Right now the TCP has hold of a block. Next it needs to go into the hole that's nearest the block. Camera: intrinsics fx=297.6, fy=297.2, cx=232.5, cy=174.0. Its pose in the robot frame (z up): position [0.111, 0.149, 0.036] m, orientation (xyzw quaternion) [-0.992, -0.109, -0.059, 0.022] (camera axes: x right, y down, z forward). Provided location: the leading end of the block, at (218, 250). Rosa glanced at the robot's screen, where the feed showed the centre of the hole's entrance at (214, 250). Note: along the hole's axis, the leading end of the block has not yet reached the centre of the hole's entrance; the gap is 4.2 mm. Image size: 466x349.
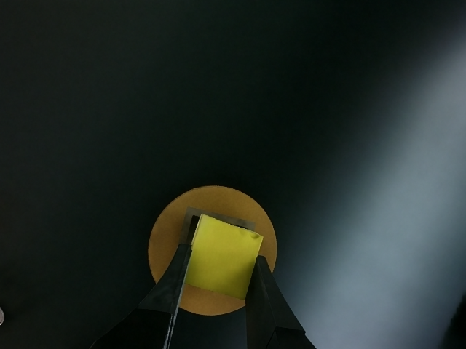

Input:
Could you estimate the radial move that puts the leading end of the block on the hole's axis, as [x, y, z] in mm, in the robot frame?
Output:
[-2.0, -1.0, 0.0]
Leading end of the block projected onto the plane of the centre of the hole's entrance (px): (217, 249)
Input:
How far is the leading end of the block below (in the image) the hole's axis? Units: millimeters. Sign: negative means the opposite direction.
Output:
-1
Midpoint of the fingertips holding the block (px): (218, 263)
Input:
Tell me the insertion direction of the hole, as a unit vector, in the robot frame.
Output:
[0.00, 0.00, -1.00]
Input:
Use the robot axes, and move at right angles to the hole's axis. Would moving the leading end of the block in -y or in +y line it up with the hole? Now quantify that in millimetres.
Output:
-y, 1 mm
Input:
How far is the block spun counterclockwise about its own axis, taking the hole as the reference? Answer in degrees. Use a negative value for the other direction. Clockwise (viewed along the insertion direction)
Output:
-5.0
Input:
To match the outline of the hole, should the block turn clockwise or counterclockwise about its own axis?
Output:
Counterclockwise
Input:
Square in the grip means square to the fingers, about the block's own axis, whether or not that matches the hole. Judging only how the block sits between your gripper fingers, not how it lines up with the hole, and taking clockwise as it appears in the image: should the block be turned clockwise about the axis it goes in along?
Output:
No
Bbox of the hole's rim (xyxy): [178, 215, 248, 285]
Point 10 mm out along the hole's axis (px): (215, 254)
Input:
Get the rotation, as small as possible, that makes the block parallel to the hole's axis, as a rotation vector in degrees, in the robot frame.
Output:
[6, 1, 0]
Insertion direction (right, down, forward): [-0.12, 0.03, 0.99]
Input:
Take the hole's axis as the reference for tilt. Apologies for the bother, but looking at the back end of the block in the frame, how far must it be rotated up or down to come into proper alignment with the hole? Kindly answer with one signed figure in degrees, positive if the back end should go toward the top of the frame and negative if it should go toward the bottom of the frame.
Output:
-6.5°
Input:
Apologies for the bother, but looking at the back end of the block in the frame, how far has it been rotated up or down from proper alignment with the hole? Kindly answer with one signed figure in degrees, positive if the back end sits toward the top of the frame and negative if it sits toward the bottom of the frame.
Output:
+6.5°
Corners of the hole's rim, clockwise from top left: (192, 215), (248, 226), (235, 285), (178, 274)
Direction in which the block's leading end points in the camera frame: [-0.12, 0.14, 0.98]
